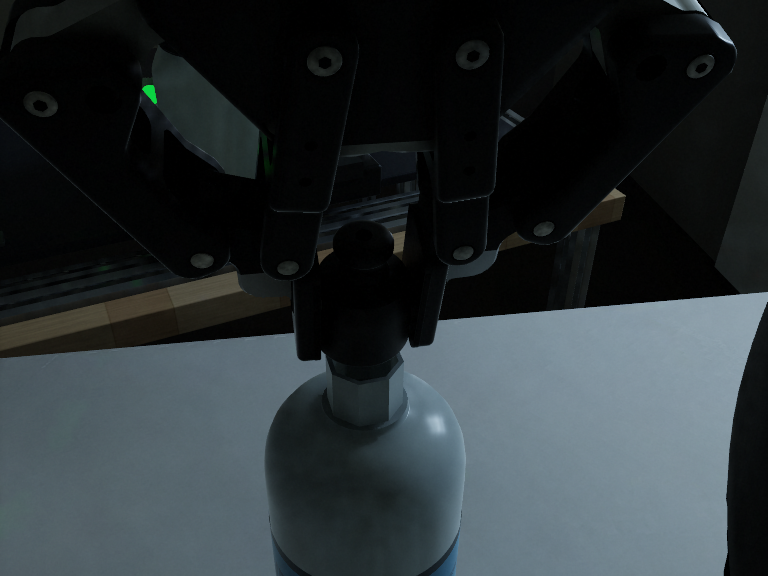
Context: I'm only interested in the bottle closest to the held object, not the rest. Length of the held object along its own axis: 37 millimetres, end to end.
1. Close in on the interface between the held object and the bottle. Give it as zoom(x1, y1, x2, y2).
zoom(220, 150, 460, 390)
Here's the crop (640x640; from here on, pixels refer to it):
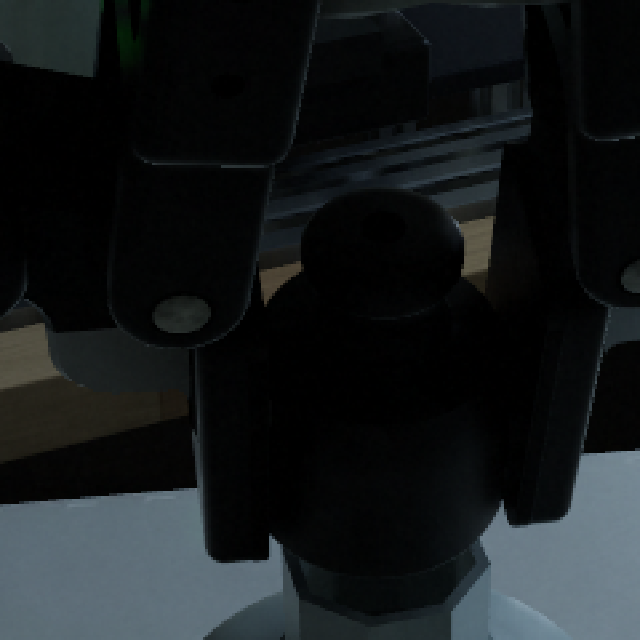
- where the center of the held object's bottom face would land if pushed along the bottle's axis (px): [375, 526]
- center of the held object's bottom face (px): [375, 482]
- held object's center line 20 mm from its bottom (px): [379, 351]
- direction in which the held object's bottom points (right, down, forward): [-0.04, 0.70, 0.71]
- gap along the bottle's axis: 6.1 mm
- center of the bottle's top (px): [385, 555]
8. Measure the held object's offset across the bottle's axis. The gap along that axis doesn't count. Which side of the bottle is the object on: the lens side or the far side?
the far side
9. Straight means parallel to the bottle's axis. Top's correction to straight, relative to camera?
11° away from the camera.
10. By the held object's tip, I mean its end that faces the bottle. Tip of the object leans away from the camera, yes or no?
Yes
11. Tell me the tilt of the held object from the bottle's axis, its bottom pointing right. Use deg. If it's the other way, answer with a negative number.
-2
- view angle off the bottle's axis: 50°
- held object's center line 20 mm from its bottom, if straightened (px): [373, 328]
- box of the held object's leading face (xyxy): [246, 389, 503, 584]
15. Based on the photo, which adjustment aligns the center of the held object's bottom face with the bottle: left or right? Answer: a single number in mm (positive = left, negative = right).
-1.0
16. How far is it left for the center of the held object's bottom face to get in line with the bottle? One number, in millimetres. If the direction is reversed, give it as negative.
-1.0
